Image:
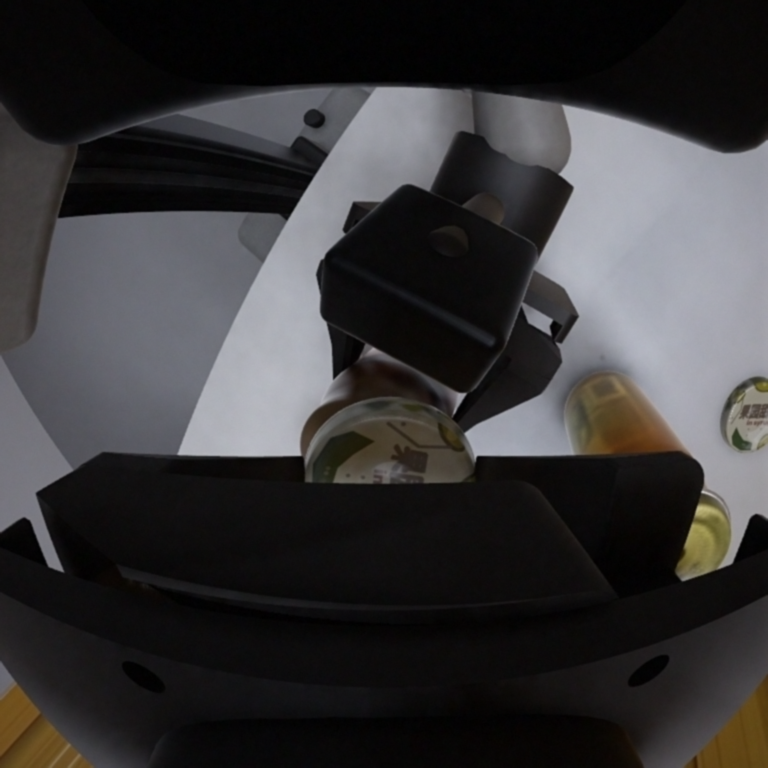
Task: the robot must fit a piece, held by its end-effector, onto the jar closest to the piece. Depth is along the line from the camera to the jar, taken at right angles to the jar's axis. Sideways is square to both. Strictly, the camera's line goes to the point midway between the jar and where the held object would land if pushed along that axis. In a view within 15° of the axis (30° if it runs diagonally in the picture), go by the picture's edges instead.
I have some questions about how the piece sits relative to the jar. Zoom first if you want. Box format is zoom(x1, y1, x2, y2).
zoom(200, 280, 590, 670)
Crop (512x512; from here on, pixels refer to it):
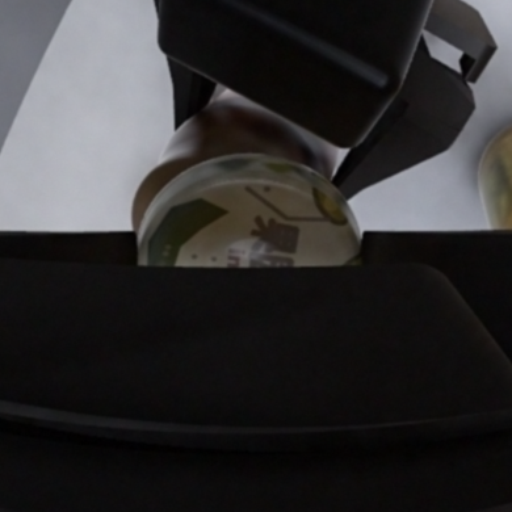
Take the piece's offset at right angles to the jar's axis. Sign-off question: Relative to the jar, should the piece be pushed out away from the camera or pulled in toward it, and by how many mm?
Out away from the camera, 18 mm
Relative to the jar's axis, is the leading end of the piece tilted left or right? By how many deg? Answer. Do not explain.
Left, 12.5°
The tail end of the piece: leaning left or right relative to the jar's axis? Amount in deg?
Right, 12.5°
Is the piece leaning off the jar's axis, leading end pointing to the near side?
No
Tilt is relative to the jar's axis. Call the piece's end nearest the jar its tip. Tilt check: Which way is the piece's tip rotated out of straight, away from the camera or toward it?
The tip is rotated 11.6° away from the camera.
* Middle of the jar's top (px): x=201, y=241
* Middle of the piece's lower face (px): x=249, y=258
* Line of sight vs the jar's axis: 38.9°
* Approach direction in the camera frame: [0.29, -0.34, 0.89]
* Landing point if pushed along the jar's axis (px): x=267, y=224
